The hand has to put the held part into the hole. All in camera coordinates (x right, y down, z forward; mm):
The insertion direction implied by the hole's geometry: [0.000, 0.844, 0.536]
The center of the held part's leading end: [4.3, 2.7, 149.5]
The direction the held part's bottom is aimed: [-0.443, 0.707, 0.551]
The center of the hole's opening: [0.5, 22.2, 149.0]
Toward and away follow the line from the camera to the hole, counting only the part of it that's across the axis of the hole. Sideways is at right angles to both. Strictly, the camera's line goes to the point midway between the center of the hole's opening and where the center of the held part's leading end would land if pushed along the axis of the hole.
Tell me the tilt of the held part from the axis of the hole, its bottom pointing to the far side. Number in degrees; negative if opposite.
5
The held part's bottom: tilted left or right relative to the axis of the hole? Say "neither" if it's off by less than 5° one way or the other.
Left
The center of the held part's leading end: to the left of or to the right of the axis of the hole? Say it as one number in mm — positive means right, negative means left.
3.6
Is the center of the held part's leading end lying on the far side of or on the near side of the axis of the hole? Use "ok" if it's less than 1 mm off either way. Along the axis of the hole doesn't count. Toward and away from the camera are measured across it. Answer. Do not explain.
Far side
